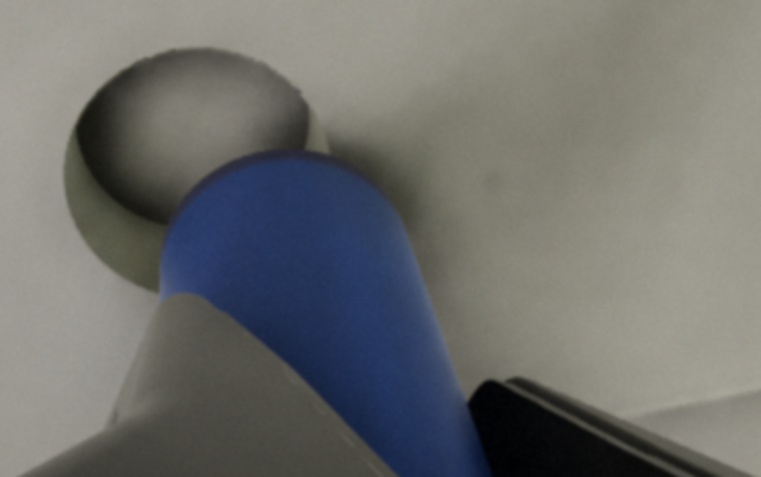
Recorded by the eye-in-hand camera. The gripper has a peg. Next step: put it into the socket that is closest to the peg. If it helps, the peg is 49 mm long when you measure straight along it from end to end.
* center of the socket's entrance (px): (200, 176)
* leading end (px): (285, 260)
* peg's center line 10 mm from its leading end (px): (297, 333)
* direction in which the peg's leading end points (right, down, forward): [-0.19, -0.40, 0.90]
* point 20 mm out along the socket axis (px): (212, 292)
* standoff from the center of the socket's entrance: 2 mm
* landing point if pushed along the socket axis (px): (282, 250)

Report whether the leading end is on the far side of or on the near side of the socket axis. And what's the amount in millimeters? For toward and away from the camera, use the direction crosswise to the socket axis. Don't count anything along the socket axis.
6 mm to the far side

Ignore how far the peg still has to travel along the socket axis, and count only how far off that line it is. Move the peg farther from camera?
No

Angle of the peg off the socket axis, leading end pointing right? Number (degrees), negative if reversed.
1.5

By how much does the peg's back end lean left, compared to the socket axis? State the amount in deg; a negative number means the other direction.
1.5

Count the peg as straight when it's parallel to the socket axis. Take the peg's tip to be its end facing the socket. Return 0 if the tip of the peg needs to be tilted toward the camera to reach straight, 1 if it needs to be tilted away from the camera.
1

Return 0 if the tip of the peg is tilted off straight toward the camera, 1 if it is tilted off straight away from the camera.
0
